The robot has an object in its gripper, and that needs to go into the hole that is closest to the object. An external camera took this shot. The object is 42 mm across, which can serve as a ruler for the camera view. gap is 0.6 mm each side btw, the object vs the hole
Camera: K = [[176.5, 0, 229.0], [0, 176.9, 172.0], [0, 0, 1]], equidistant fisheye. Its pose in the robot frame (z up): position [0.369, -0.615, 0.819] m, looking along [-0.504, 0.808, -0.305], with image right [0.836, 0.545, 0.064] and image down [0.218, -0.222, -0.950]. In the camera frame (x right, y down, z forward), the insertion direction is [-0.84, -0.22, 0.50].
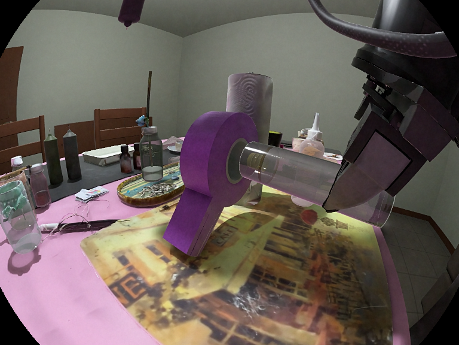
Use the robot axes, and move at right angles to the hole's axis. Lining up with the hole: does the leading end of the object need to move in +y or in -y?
-y

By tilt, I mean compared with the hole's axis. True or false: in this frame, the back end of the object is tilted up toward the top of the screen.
False

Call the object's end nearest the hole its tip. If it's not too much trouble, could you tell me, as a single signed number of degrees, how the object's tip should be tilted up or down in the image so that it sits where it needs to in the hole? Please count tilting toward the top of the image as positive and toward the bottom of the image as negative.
-4°

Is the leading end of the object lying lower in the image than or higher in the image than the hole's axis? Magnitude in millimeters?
higher, 4.0 mm

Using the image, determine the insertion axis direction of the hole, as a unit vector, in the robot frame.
[-1.00, 0.00, 0.00]

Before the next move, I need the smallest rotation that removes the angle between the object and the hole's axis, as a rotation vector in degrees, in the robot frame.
[0, -2, 8]

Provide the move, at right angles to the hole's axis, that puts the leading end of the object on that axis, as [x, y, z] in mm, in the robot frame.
[0.0, -15.1, -0.1]

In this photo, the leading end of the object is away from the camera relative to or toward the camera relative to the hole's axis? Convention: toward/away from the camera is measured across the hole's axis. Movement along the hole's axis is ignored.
away

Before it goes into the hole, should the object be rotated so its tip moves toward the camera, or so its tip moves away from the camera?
It should be rotated so its tip moves toward the camera.

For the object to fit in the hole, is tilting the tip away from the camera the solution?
No
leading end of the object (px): [250, 159]
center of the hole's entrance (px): [239, 161]
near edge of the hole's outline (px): [228, 159]
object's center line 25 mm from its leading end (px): [269, 165]
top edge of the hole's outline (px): [243, 141]
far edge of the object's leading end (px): [259, 162]
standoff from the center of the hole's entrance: 6.3 mm
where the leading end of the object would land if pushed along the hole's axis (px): [245, 158]
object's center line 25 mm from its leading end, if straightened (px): [271, 164]
